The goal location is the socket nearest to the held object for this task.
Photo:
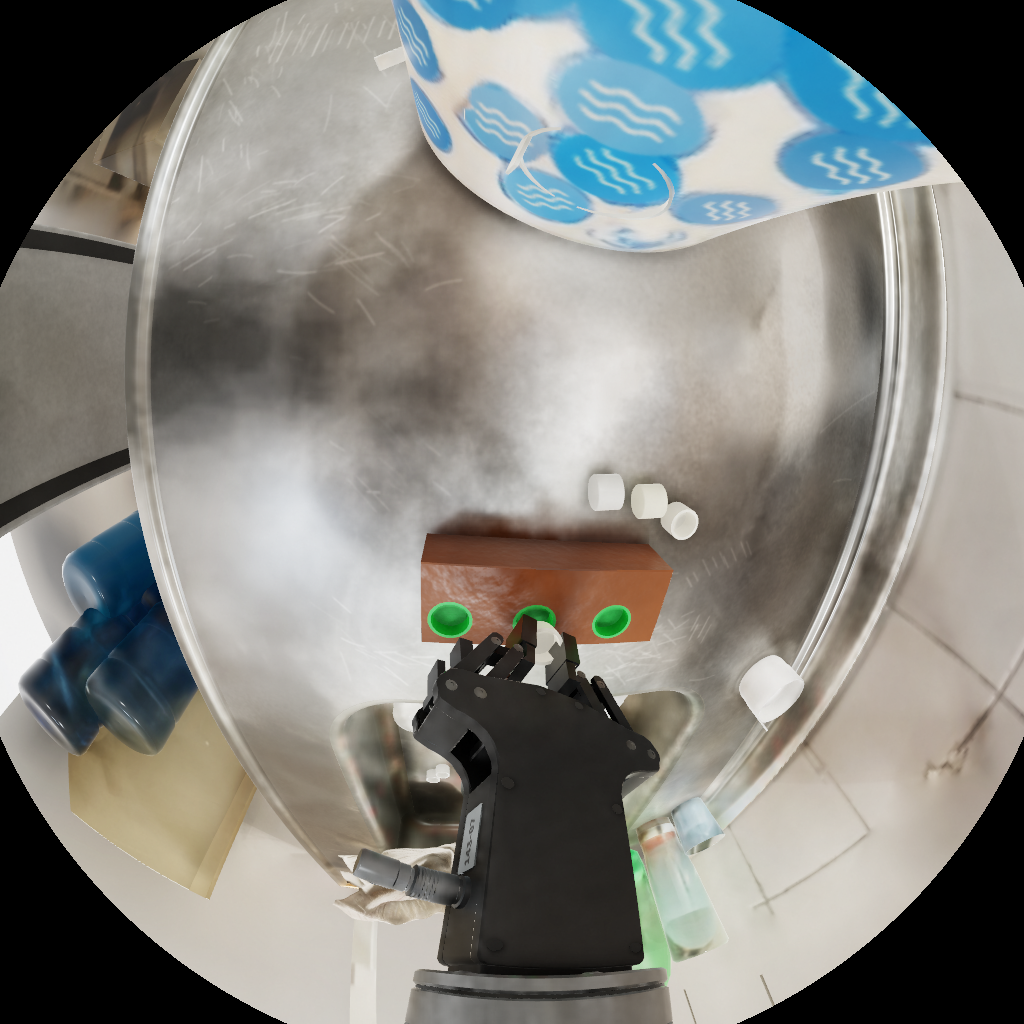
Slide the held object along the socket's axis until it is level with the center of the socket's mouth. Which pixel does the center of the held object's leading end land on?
[535, 627]

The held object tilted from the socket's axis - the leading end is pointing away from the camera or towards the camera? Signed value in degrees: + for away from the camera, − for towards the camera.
21.3

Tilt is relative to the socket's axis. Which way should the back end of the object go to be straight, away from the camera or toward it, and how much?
Away from the camera, 21.3 degrees.

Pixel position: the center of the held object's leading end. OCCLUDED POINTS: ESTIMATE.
[538, 638]

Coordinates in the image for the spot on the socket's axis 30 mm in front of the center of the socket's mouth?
[545, 662]

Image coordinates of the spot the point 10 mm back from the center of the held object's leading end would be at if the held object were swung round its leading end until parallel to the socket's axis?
[541, 651]

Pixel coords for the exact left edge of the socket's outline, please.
[516, 627]

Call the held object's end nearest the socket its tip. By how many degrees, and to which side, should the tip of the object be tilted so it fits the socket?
6.2° to the right

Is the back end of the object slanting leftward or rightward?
It slants rightward.

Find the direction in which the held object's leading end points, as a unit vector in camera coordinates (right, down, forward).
[-0.12, 0.03, 0.99]

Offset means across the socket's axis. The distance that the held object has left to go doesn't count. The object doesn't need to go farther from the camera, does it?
No, it doesn't.

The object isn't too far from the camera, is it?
Yes, it is.

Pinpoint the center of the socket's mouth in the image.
[534, 623]
